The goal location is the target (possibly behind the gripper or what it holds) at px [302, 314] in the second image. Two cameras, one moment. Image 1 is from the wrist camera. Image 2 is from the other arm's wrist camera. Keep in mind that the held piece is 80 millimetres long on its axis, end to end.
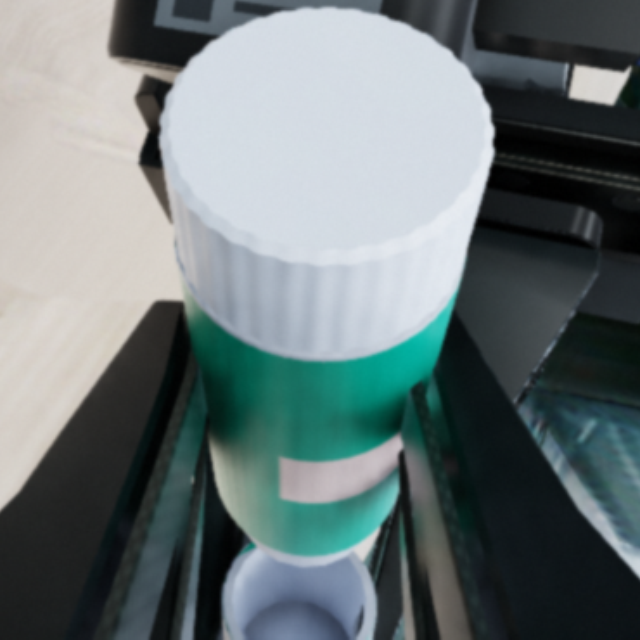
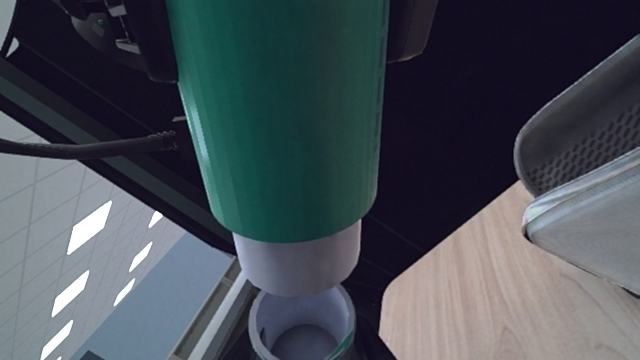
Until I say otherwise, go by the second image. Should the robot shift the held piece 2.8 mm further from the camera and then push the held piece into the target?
No. Tilt the held piece's rear end 9° nearer to the camera, pivoting on its leading end. Then make that move, and push it straight in.
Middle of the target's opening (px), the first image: (298, 598)
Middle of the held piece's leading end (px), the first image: (305, 493)
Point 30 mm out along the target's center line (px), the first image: (304, 510)
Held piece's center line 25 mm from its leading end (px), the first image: (309, 423)
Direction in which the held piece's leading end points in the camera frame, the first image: [0.04, 0.56, 0.83]
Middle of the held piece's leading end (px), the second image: (299, 247)
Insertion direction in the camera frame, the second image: [0.00, 0.74, 0.68]
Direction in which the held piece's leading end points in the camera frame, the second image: [0.03, 0.83, 0.55]
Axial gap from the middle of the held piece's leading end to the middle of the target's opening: 29.5 mm
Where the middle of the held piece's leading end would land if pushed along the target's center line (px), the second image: (304, 326)
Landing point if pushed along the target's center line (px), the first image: (300, 581)
